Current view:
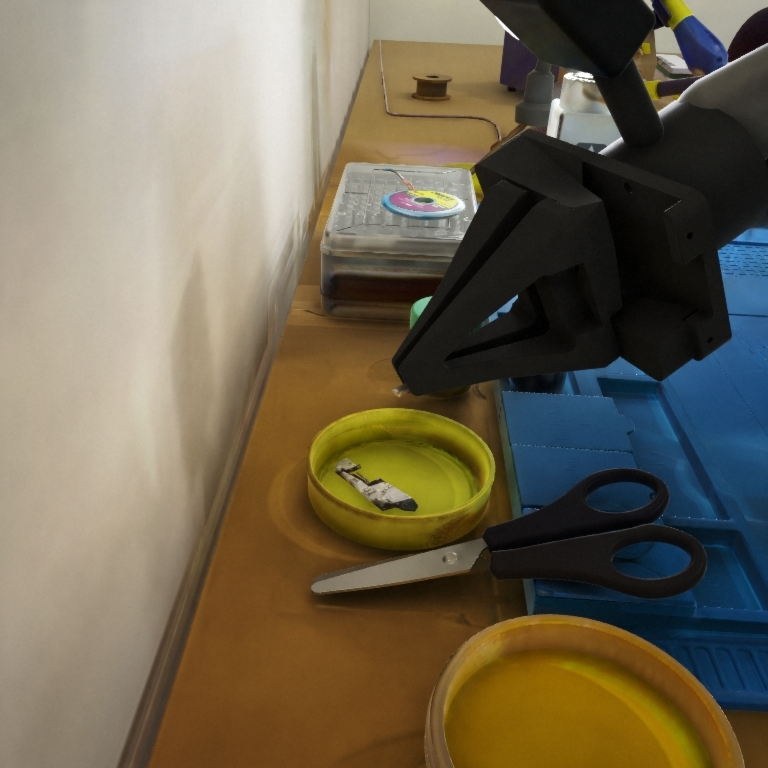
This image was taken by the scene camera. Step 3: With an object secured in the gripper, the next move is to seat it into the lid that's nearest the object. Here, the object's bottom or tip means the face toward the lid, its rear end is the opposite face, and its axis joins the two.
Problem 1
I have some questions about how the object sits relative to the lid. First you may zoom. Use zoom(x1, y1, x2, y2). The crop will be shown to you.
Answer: zoom(190, 280, 530, 620)
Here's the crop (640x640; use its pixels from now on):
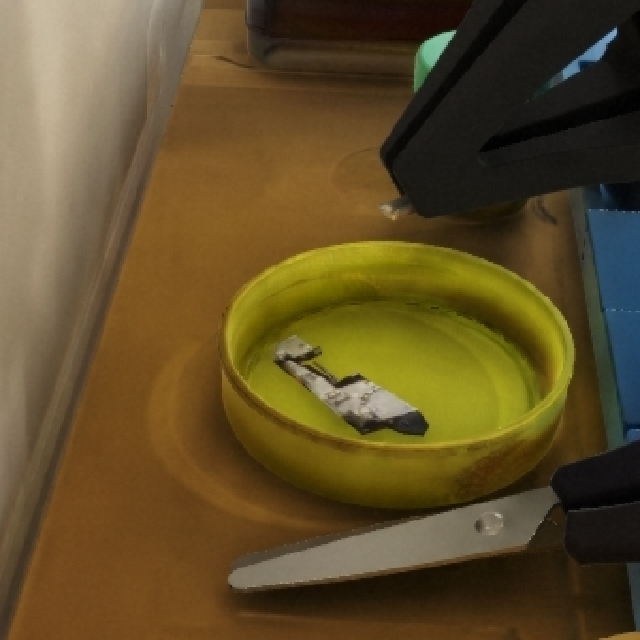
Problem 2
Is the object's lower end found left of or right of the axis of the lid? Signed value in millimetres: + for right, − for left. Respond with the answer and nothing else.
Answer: -0.5
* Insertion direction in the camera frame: [-0.04, 0.86, 0.50]
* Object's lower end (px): (401, 213)
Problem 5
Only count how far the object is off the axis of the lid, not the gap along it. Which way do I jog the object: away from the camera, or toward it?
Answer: away
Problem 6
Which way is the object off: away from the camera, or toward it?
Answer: toward
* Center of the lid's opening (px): (396, 334)
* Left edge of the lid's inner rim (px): (228, 323)
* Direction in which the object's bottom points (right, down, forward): [-0.05, 0.87, 0.49]
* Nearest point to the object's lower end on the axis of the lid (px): (404, 209)
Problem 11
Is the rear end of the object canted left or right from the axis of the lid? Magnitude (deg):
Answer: 0°
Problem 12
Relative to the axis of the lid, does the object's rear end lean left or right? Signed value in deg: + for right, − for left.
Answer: 0
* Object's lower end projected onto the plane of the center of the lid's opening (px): (393, 338)
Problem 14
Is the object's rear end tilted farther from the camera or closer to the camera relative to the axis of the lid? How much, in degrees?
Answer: Farther, 1°
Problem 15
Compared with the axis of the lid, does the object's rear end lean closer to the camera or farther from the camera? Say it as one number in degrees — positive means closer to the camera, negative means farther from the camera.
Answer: -1
